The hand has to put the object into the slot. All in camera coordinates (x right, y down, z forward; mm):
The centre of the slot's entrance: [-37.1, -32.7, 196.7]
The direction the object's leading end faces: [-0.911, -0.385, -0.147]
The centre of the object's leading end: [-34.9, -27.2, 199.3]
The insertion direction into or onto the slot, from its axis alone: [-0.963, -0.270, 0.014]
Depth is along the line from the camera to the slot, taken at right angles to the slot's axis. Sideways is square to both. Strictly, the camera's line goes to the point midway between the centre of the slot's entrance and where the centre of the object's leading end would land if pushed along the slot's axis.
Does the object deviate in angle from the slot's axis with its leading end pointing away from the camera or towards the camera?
Towards
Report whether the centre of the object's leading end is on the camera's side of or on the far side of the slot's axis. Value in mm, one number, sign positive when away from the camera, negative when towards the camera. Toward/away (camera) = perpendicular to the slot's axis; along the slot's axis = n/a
2
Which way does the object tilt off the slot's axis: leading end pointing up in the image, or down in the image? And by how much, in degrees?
Up, 8.0°
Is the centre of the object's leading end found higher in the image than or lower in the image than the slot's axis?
Lower
